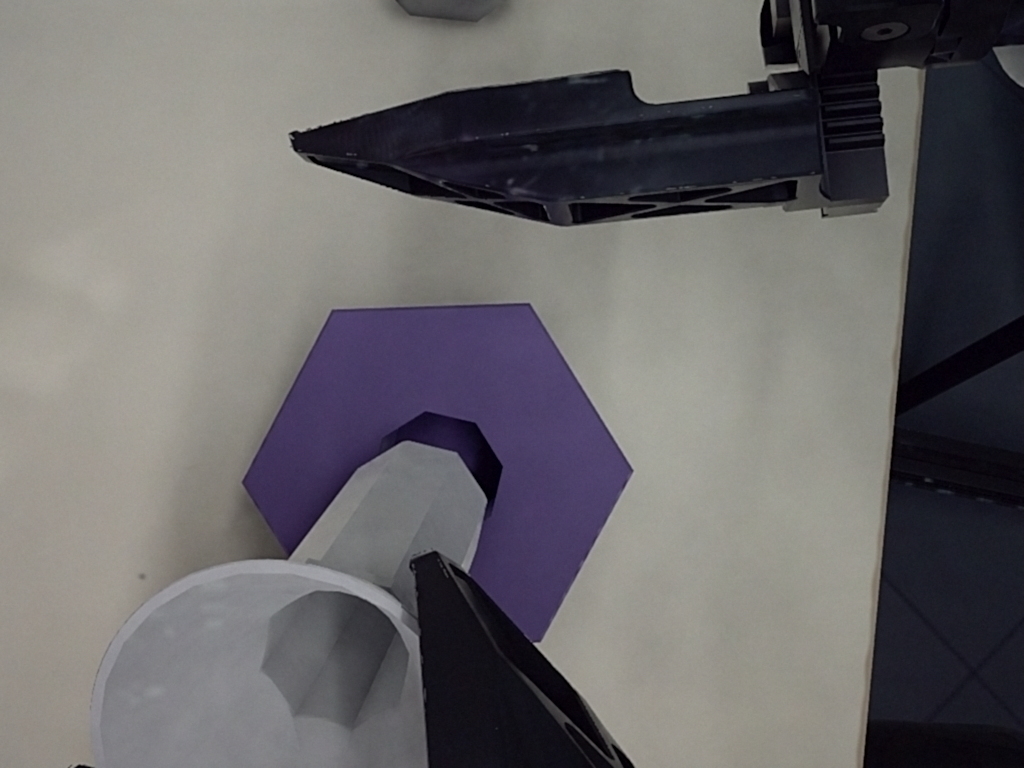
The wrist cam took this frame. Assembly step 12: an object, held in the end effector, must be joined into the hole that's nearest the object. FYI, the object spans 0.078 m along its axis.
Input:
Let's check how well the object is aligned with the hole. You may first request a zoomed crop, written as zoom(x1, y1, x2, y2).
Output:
zoom(140, 248, 660, 768)
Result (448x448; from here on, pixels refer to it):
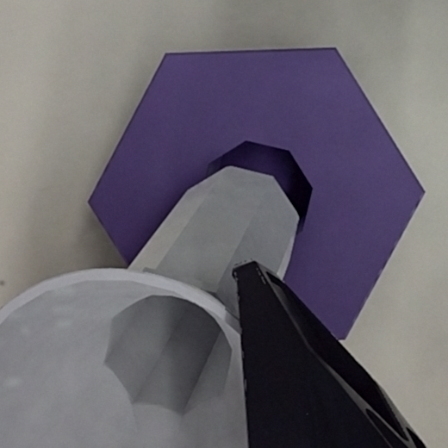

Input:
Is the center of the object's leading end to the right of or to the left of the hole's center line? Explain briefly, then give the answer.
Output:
Leading end at (242, 218), hole at (255, 197)
Gap along the axis ≈ 17.7 mm
Pushed straight in, it lands at (250, 206)
Its miss has a component of 4.7 px to the left
Scale that way ≈ 4.58 px/mm
Offset = 4.7 / 4.58 = 1.0 mm
Answer: left

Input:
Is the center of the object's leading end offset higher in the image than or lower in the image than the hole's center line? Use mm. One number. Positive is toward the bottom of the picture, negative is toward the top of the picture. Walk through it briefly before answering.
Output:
Leading end at (242, 218), hole at (255, 197)
Gap along the axis ≈ 17.7 mm
Pushed straight in, it lands at (250, 206)
Its miss has a component of 9.1 px toward the bottom of the picture
Scale that way ≈ 4.57 px/mm
Offset = 9.1 / 4.57 = 2.0 mm
Answer: +2.0

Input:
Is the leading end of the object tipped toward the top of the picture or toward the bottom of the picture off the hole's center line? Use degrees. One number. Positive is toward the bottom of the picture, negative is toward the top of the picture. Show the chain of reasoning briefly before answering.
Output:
Leading end at (242, 218)
50 mm back along its center line: (180, 331)
If it were straight, that would be at (208, 268)
The difference has a component of 65.4 px toward the bottom of the picture
At about 6.59 px/mm, that's 65.4 / 6.59 = 9.9 mm
Its back end leans asin(9.9 / 50) = 11° that way, so its leading end points toward the top of the picture
Answer: -11

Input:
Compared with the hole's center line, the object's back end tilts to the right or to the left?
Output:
left

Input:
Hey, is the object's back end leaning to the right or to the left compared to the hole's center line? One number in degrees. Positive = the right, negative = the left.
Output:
-5
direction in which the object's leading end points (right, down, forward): [0.11, -0.24, 0.96]
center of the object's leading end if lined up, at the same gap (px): (247, 208)
